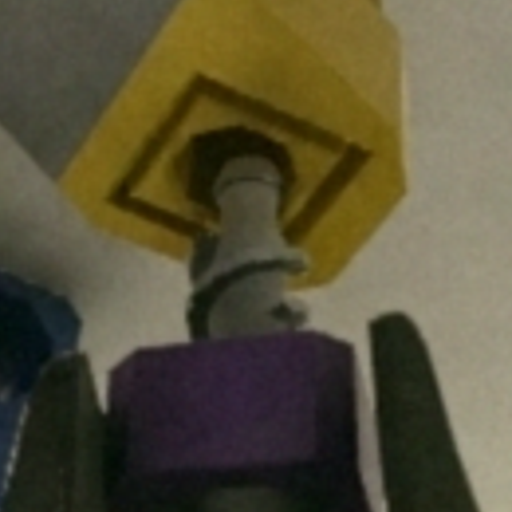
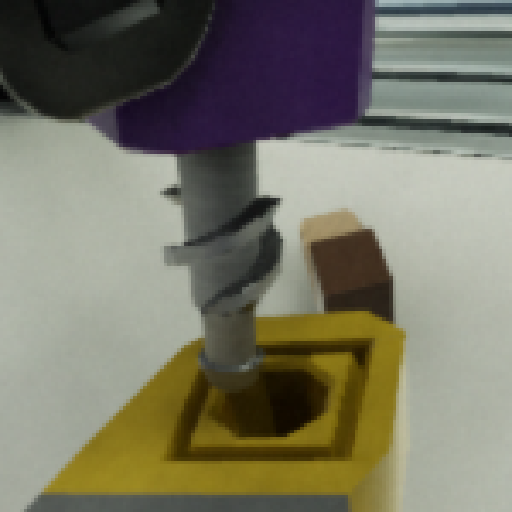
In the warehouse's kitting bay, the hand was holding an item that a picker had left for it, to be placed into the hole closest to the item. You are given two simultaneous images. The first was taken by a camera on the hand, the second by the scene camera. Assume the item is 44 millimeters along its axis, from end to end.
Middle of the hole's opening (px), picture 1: (234, 177)
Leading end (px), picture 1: (249, 169)
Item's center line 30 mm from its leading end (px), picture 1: (246, 476)
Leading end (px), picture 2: (233, 381)
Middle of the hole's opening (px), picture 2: (272, 397)
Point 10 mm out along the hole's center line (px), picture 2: (253, 308)
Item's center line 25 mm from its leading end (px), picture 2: (211, 82)
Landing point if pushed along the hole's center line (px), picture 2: (237, 399)
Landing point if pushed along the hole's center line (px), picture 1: (250, 152)
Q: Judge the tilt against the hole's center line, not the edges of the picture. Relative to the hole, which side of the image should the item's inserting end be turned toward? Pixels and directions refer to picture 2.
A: Right
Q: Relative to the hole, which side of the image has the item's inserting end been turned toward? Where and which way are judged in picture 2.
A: Left
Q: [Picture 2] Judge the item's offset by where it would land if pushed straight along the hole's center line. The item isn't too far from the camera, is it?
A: Yes, it is.
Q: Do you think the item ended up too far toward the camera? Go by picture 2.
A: No
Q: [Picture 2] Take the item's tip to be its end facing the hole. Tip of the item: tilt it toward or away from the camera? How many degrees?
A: Away, 5°
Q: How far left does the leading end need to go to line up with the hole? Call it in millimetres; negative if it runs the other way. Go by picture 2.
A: -3.8
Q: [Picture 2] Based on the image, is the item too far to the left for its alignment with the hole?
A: Yes
